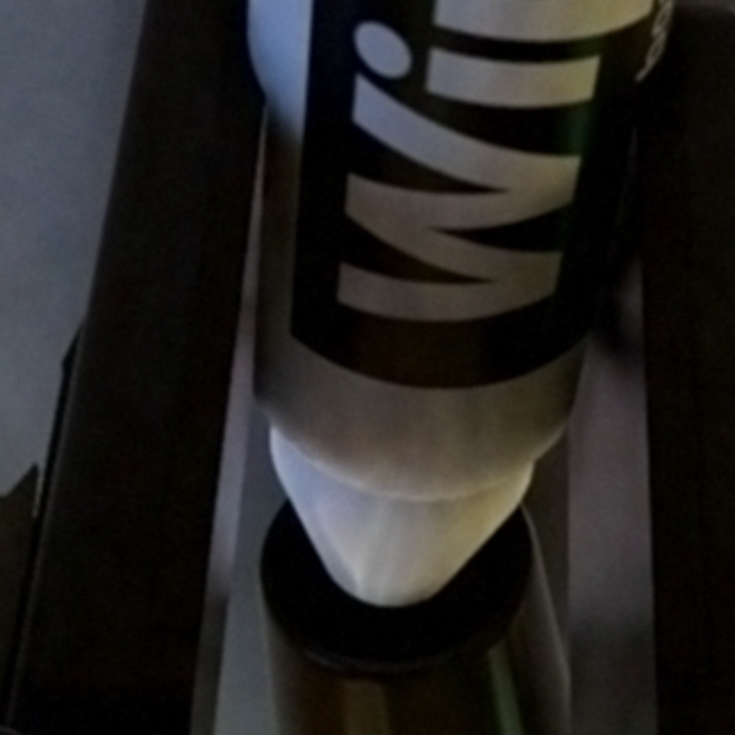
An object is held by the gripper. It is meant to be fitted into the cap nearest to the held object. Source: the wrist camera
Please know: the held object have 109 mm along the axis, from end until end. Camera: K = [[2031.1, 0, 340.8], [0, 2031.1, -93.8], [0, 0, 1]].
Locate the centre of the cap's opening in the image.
[395, 553]

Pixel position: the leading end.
[389, 543]

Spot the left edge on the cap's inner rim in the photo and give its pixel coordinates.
[271, 575]

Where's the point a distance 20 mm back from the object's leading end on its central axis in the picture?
[417, 320]

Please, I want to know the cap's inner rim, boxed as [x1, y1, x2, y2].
[271, 454, 521, 661]

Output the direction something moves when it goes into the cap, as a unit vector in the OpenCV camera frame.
[0.13, 0.83, 0.55]

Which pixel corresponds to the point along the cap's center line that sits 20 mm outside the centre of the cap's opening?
[353, 306]

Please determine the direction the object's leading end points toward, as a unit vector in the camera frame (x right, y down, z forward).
[-0.06, 0.77, 0.63]

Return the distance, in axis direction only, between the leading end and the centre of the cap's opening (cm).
0.18

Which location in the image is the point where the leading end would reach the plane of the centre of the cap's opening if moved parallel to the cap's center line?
[392, 563]

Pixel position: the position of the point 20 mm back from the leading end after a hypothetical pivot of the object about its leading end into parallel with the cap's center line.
[345, 292]

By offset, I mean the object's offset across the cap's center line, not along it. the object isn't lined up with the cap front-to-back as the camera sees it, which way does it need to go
back, away from the camera

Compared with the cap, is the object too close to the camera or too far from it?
Too close

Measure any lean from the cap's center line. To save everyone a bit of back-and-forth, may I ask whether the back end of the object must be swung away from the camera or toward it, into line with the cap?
Away

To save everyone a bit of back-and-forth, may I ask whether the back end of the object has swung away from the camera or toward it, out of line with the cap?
Toward

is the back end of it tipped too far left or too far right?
right

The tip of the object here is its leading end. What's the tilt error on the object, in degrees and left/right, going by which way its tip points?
10° left
